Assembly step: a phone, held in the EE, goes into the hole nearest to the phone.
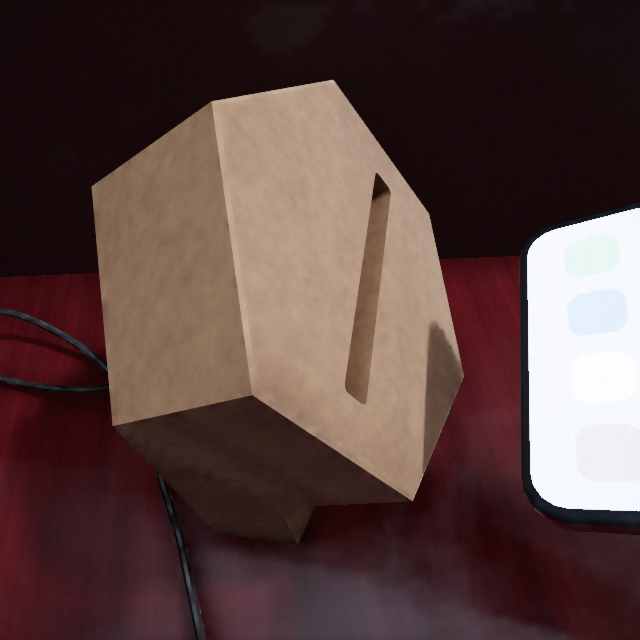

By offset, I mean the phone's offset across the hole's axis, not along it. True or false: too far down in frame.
True

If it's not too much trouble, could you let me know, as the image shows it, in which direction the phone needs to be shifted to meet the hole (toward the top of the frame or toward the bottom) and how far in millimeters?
Toward the top of the frame, 32.0 mm

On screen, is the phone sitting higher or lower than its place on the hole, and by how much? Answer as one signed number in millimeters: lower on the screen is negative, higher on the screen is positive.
-32.0 mm

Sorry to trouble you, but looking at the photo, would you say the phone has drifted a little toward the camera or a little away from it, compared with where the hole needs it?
away

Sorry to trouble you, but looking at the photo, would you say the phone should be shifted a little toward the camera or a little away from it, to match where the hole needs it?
toward

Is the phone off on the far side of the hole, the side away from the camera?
Yes

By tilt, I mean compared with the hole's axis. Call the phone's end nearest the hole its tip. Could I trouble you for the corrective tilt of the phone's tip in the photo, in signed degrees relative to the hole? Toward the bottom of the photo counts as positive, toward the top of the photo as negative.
+4°

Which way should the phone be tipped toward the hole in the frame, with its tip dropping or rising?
dropping
